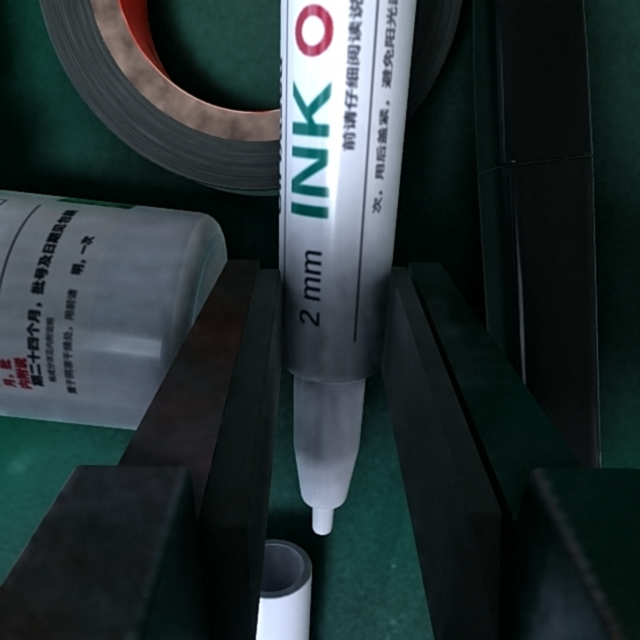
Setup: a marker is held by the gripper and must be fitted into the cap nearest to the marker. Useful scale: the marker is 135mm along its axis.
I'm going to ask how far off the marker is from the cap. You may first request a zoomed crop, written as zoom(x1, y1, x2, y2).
zoom(140, 290, 490, 640)
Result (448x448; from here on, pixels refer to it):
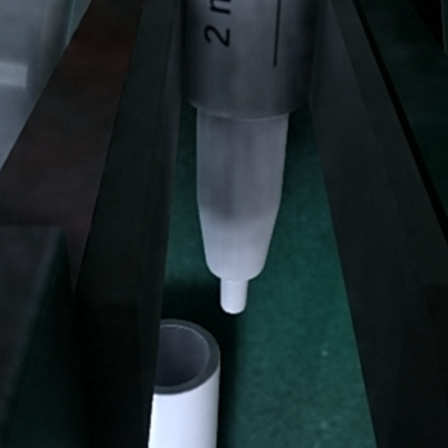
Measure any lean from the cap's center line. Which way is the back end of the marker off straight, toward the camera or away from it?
Toward the camera, by 4°.
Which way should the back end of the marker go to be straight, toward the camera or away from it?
Away from the camera, by 4°.
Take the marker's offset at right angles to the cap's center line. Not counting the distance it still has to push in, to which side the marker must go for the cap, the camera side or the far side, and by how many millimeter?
To the far side, 6 mm.
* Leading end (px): x=233, y=310
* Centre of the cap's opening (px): x=168, y=354
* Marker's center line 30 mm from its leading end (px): x=243, y=105
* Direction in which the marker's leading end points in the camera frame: [-0.04, 0.92, 0.39]
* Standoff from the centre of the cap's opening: 13 mm
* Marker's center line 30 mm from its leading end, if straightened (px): x=241, y=96
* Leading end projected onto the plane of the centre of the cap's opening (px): x=230, y=388
